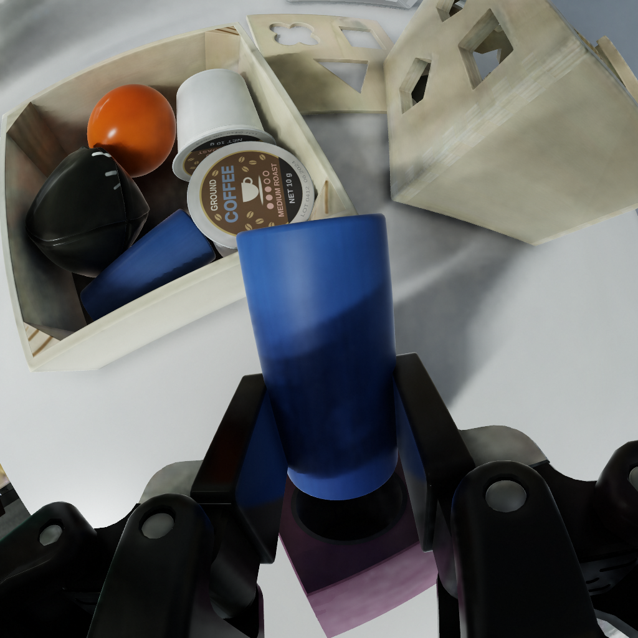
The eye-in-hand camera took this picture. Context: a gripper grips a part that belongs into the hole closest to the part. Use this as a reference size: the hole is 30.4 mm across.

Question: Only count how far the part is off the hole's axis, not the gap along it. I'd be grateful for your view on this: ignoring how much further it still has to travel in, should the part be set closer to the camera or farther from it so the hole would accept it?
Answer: closer

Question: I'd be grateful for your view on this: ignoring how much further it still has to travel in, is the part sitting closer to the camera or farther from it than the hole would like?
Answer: farther

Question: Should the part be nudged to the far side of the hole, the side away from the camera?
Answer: No
